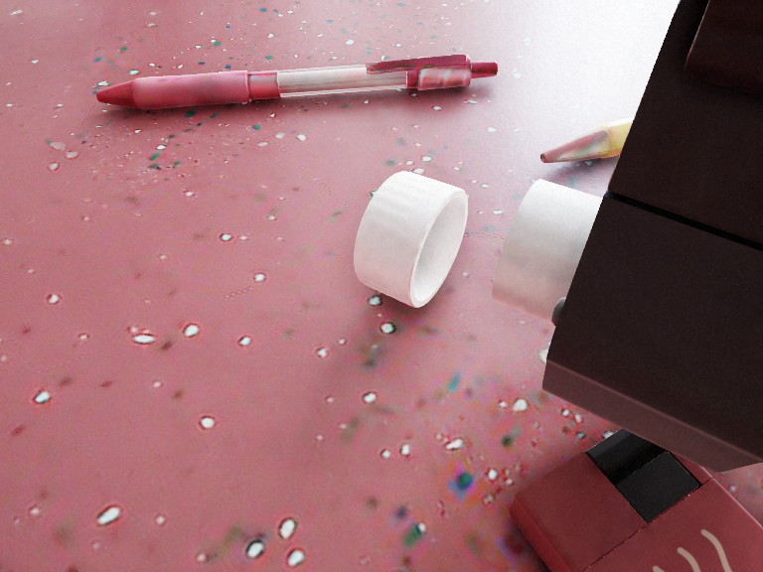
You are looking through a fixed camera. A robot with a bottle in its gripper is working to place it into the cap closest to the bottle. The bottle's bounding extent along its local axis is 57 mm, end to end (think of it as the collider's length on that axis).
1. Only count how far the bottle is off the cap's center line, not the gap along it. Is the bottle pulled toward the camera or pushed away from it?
pulled
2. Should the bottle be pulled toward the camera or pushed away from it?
pushed
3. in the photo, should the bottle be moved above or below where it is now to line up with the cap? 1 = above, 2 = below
2
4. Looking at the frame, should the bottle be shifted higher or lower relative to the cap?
Lower
